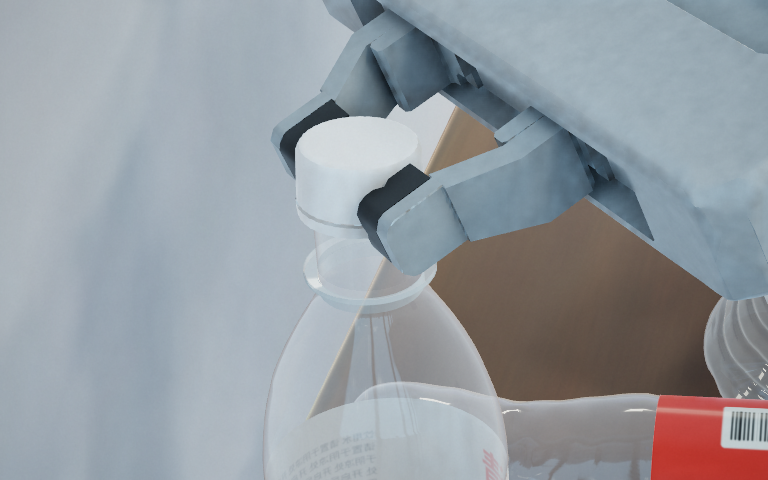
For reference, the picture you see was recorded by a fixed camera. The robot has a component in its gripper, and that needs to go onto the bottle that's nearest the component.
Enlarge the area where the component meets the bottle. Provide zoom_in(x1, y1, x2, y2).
zoom_in(190, 100, 420, 330)
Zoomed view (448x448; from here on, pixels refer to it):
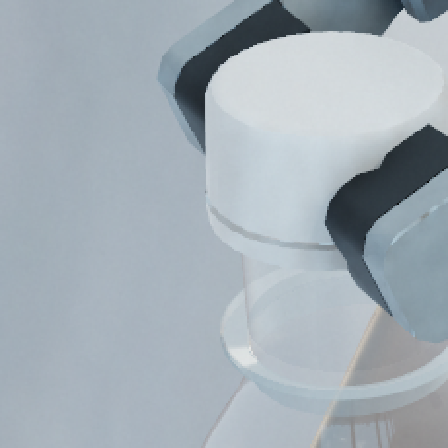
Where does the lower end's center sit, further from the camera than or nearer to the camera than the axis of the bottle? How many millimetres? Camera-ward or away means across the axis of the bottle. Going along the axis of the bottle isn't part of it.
2.1 mm further
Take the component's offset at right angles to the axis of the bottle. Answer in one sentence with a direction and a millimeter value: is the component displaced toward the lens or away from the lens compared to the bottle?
It is displaced 2.1 mm away from the lens.
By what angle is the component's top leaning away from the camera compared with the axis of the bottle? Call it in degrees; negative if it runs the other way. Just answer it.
2
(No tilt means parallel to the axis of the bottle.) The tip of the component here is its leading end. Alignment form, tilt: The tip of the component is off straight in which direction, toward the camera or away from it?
The tip is off straight by 2° toward the camera.
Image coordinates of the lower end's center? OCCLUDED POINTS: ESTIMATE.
(331, 211)
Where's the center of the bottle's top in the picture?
(350, 316)
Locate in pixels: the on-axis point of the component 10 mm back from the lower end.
(329, 140)
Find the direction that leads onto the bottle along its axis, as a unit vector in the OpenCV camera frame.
[0.07, 0.85, 0.52]
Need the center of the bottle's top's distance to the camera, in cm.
57.1 cm
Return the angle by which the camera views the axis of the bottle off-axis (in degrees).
58
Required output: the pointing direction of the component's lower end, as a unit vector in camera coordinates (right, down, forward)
[0.02, 0.87, 0.49]
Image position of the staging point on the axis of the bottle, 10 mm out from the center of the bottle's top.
(344, 248)
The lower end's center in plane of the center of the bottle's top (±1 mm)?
No
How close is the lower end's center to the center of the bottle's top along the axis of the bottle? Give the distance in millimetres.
14.3 mm
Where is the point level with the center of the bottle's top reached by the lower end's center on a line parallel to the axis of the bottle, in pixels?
(339, 308)
